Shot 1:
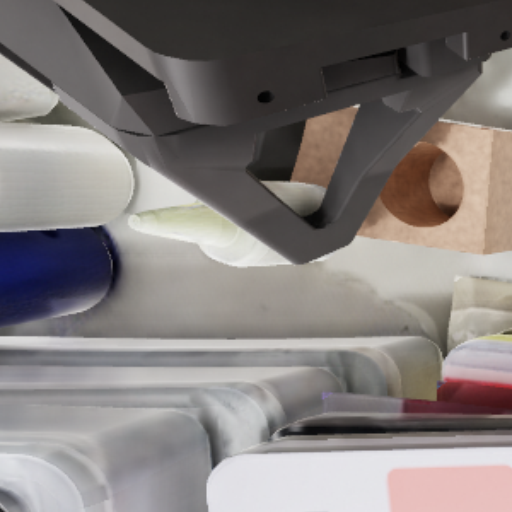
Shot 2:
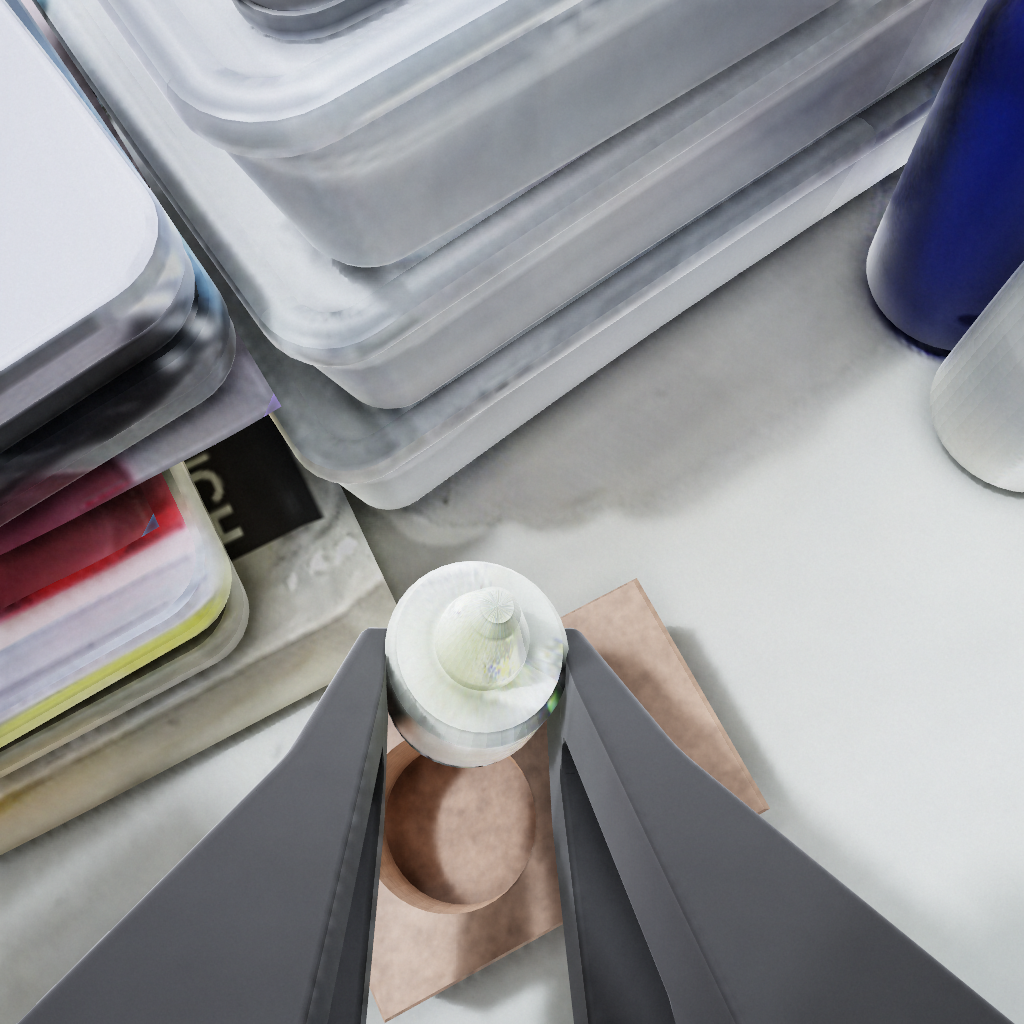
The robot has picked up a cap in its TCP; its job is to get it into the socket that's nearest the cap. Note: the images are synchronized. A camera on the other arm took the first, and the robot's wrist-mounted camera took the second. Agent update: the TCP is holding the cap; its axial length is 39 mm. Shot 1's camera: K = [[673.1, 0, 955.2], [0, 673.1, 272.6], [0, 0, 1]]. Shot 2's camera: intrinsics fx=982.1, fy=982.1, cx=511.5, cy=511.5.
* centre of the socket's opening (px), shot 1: (420, 184)
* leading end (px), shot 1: (312, 222)
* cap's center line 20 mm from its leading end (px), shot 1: (232, 224)
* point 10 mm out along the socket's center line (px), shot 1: (397, 184)
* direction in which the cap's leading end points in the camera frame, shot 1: [0.12, -0.09, 0.99]
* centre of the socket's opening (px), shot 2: (447, 819)
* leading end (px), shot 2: (463, 685)
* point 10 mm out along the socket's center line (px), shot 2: (439, 817)
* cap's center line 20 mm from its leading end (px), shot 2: (475, 648)
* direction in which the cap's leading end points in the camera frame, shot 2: [-0.11, 0.38, 0.92]
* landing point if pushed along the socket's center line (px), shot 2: (478, 708)
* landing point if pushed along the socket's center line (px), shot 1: (380, 218)
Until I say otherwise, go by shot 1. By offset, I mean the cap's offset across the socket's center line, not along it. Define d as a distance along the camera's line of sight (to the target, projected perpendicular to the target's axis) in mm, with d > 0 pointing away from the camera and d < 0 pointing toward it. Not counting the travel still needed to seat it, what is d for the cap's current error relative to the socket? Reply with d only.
14.3
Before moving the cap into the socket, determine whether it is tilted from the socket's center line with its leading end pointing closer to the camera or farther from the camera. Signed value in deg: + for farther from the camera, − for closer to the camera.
-10
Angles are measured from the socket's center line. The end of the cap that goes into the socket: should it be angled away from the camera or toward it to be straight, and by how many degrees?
Away from the camera, 10°
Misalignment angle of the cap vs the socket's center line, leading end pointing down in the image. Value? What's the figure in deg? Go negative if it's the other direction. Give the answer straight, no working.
2
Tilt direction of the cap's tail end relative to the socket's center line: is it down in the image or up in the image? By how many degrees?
2° up
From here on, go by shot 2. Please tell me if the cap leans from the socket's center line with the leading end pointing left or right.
left
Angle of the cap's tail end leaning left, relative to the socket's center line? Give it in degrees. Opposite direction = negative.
-9
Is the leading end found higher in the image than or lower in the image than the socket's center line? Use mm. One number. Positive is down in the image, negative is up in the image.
-17.1
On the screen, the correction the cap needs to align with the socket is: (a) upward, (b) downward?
(b) downward
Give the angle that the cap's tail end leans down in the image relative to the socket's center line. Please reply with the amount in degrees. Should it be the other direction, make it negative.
-4
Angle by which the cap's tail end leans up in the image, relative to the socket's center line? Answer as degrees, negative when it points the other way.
4
